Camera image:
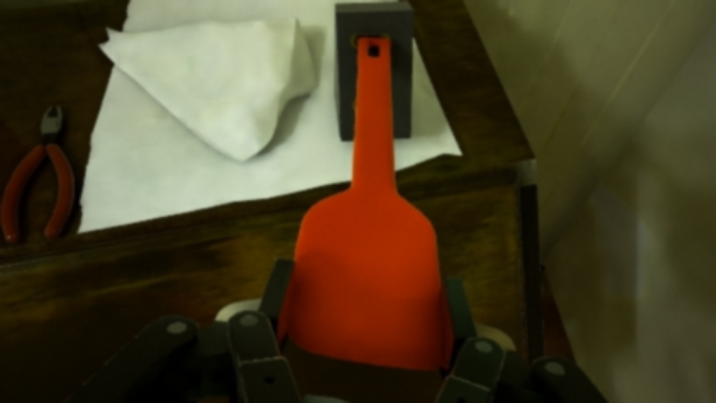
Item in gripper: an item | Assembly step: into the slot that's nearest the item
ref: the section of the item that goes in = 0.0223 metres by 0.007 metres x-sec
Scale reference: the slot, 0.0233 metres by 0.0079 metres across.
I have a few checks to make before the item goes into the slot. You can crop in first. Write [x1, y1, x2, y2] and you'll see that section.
[340, 30, 480, 170]
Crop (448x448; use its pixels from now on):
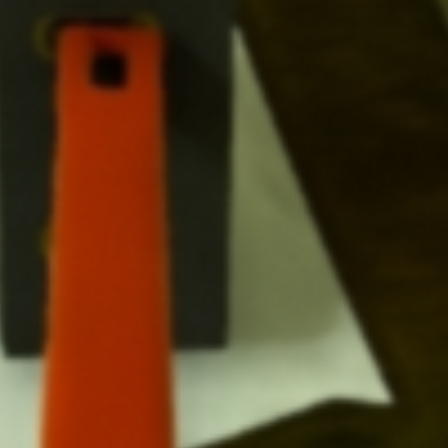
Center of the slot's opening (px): (97, 36)
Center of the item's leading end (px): (111, 38)
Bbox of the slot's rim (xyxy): [44, 17, 151, 55]
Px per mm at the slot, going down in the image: 4.6
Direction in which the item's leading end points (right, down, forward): [0.03, -0.63, 0.77]
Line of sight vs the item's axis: 23 degrees
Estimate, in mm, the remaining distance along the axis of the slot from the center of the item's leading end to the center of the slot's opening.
Unclear when looking along the axis: roughly 0 to 29 mm. A look from the side would help.
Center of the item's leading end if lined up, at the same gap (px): (99, 40)
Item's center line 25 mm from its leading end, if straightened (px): (121, 67)
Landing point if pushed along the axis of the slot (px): (110, 34)
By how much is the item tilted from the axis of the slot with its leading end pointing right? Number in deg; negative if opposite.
5
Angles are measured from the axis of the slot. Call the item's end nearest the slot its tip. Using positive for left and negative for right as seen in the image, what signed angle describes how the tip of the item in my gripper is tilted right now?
-5°
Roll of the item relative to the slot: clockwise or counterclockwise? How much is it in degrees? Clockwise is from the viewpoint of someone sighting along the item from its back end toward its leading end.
3 degrees clockwise
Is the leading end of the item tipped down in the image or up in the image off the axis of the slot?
Up
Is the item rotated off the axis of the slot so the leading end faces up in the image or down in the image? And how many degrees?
10 degrees up
